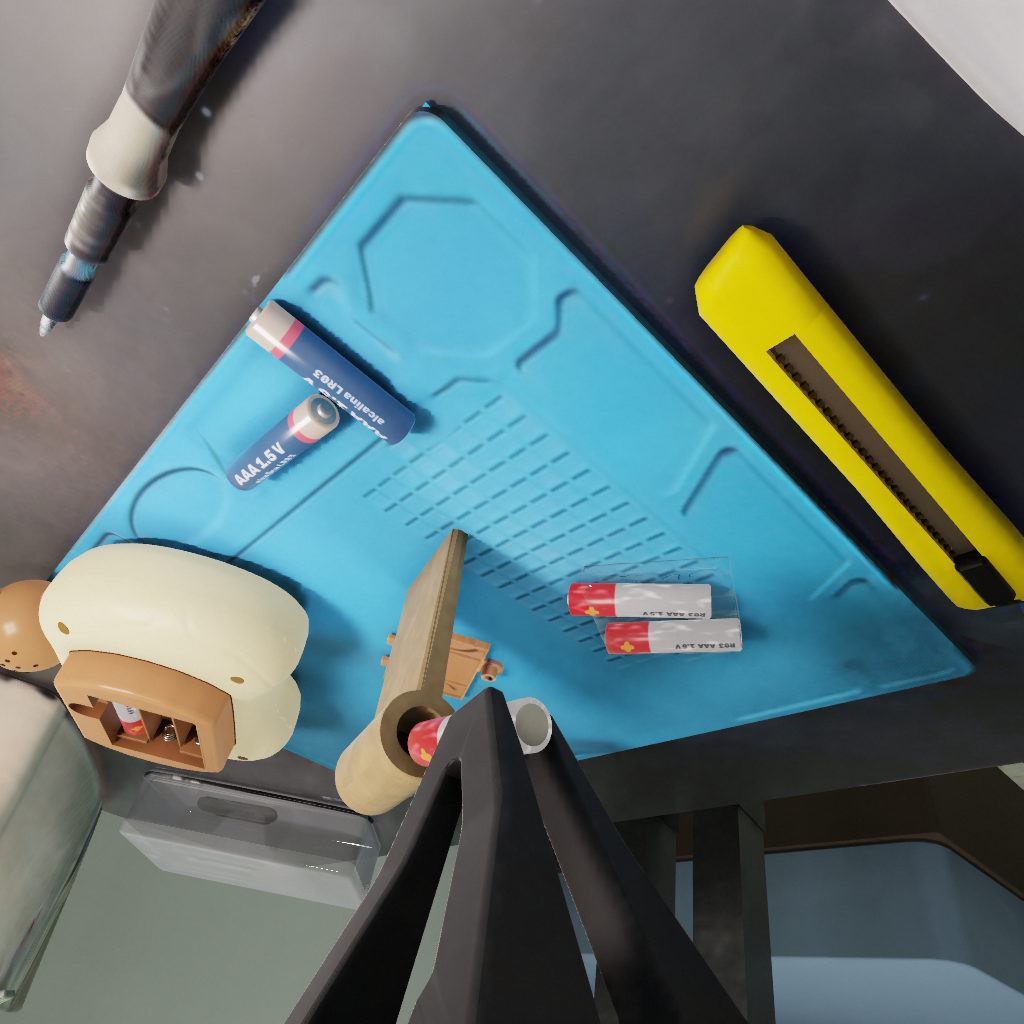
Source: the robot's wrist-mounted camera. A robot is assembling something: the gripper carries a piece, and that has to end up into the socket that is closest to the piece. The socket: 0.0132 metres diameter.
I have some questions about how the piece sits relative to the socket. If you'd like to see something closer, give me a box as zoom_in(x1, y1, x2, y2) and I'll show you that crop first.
zoom_in(340, 690, 490, 840)
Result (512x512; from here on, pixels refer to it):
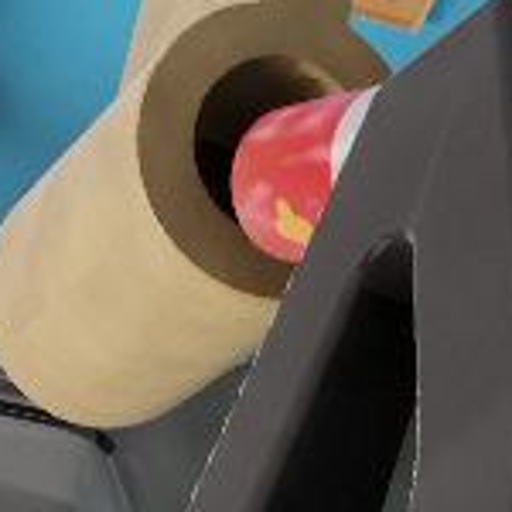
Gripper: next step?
Swing the piece's rear end 9 degrees left and 9 degrees up in the image, pivoting on its leading end. Move the piece 4 mm up in the image. Then slide it straight in.
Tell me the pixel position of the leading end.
(287, 184)
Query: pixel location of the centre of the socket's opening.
(280, 145)
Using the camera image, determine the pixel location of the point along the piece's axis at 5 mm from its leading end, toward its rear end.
(321, 178)
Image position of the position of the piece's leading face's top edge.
(298, 110)
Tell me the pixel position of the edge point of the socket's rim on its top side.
(287, 56)
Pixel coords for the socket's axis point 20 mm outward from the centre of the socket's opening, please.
(383, 57)
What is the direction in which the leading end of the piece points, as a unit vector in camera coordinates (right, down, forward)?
[-0.57, 0.34, 0.75]
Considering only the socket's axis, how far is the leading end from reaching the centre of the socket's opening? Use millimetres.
3 mm
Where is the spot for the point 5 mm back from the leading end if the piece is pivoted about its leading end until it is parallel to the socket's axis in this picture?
(311, 164)
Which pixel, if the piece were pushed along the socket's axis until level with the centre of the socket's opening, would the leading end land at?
(271, 197)
